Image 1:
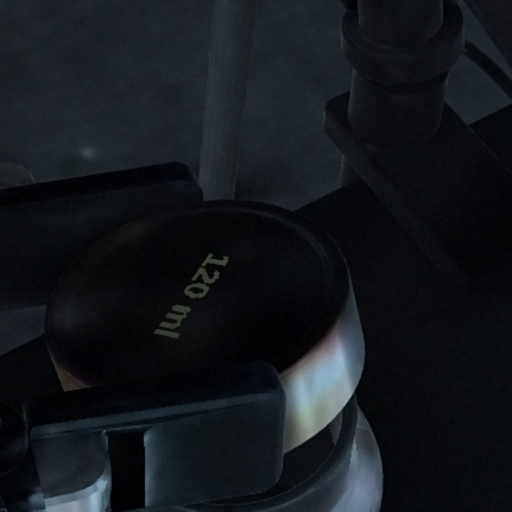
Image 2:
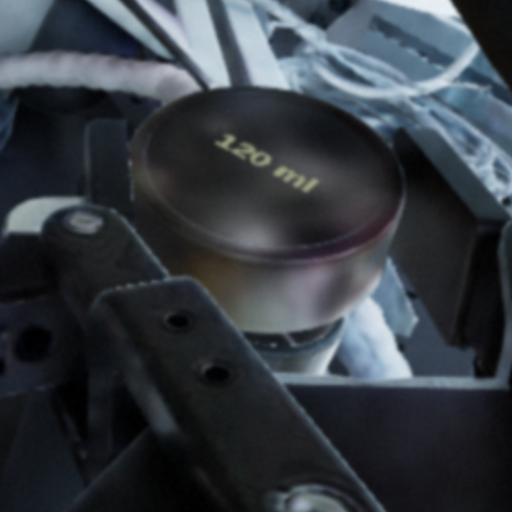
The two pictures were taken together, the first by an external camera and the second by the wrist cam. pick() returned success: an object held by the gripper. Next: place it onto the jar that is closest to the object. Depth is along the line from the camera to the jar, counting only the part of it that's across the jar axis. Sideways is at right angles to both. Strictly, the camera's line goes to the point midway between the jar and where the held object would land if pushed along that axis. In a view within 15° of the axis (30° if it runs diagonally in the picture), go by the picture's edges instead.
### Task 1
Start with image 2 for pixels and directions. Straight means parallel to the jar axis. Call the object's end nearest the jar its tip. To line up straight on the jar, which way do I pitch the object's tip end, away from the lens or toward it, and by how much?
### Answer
Toward the lens, 15°
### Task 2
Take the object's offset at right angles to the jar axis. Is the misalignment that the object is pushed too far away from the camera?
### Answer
No
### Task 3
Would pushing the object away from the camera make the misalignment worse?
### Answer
No
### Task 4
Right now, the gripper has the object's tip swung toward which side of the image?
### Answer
Right
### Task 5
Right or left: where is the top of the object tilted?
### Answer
left
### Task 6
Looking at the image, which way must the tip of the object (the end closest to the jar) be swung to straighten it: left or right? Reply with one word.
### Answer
left
